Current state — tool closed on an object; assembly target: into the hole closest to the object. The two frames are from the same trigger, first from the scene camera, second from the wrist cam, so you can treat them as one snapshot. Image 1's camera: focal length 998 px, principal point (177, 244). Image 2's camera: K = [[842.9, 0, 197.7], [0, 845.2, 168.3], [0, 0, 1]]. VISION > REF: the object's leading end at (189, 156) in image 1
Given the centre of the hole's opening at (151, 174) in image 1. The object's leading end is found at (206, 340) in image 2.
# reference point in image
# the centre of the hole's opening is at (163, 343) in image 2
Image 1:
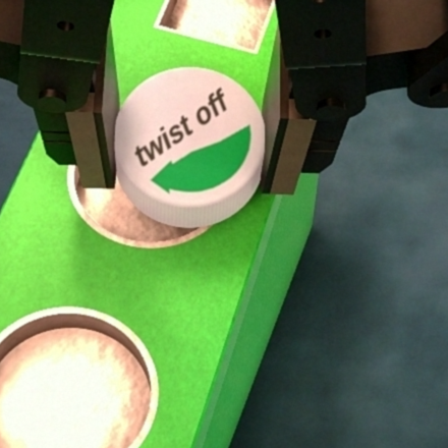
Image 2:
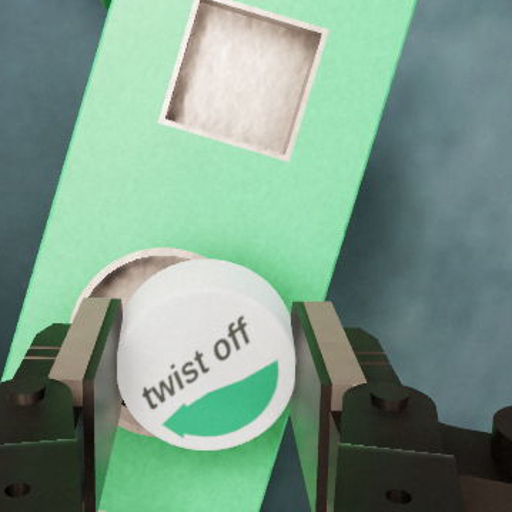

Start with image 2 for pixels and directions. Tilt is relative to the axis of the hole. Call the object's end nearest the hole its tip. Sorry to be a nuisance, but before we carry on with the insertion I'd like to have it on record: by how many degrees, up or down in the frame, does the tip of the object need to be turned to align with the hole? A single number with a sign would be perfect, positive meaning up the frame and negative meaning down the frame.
-12°

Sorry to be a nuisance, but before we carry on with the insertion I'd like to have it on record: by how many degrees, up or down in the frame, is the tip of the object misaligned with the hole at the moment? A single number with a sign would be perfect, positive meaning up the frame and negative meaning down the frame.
+12°

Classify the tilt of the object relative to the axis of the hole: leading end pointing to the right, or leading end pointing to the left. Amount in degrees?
0 degrees

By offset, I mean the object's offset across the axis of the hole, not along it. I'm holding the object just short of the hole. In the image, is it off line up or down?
up

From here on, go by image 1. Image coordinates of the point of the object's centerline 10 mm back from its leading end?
(189, 139)

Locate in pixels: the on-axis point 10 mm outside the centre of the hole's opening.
(150, 149)

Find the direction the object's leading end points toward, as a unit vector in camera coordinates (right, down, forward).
[0.00, 0.29, 0.96]

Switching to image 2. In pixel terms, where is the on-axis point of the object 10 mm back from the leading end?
(206, 366)

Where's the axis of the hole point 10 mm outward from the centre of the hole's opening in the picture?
(161, 357)

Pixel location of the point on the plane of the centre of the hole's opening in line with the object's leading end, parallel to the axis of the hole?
(206, 334)

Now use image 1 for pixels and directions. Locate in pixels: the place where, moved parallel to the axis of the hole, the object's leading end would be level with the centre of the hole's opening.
(188, 169)

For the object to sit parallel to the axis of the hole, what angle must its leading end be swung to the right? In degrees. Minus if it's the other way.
-1
